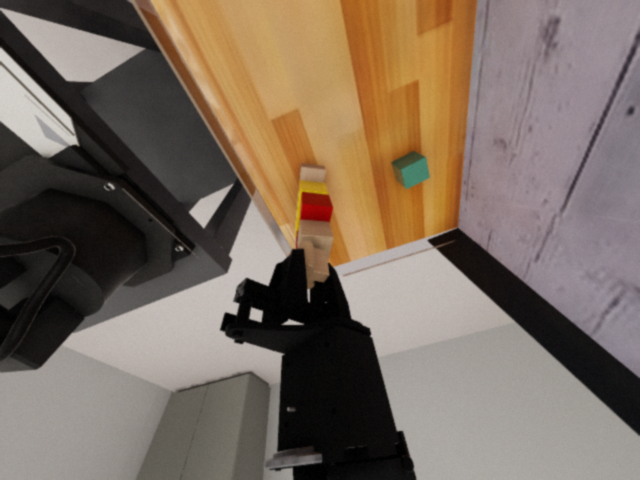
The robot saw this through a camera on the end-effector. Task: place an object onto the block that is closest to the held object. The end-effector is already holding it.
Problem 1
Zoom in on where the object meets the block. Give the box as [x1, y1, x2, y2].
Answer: [260, 210, 360, 310]
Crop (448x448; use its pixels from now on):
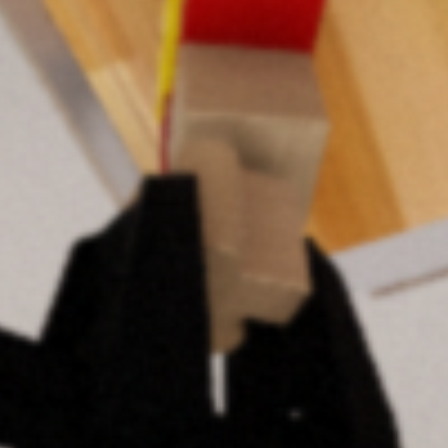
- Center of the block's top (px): (247, 178)
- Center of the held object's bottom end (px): (208, 196)
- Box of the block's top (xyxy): [169, 114, 331, 234]
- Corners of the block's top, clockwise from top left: (183, 114), (331, 125), (305, 234), (169, 227)
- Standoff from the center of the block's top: 8 mm
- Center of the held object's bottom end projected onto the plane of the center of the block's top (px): (207, 171)

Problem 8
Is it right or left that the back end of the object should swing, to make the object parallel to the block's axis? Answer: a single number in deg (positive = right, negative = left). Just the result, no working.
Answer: 2
